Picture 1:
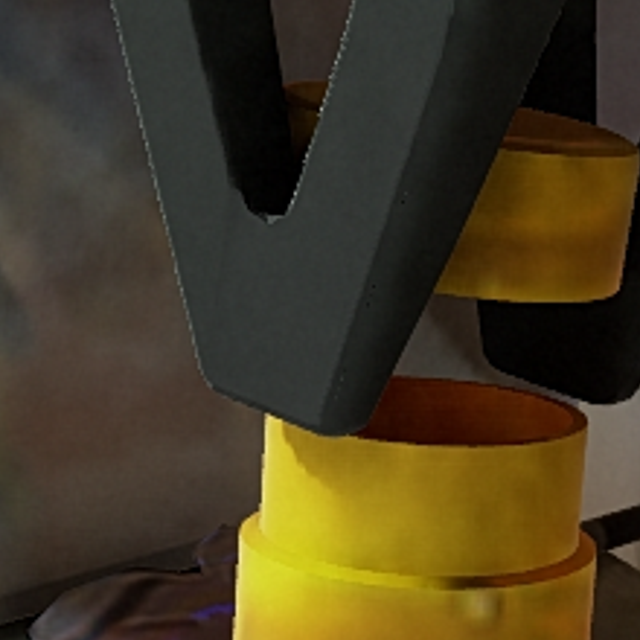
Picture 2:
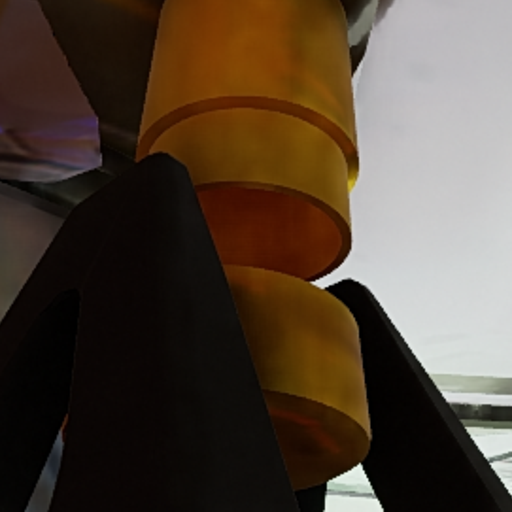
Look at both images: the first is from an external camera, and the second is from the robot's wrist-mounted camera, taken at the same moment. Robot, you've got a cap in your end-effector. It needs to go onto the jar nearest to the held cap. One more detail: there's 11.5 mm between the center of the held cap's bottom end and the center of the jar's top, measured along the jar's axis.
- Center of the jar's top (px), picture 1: [429, 409]
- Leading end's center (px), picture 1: [436, 256]
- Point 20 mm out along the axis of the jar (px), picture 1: [447, 150]
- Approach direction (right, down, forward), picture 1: [-0.09, 0.98, 0.15]
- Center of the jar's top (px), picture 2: [243, 243]
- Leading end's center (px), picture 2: [219, 340]
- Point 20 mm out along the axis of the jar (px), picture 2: [235, 427]
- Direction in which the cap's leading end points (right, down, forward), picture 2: [0.02, -0.73, 0.68]
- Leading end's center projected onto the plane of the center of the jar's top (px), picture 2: [225, 243]
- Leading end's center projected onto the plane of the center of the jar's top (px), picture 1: [426, 403]
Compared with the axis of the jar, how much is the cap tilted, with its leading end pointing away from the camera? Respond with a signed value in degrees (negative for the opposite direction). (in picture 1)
2
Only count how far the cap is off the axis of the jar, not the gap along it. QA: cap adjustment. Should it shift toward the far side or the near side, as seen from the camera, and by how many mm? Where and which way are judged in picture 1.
Near side, 2 mm
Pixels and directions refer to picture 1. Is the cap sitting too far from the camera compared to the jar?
Yes
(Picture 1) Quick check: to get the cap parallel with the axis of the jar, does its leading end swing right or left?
Right
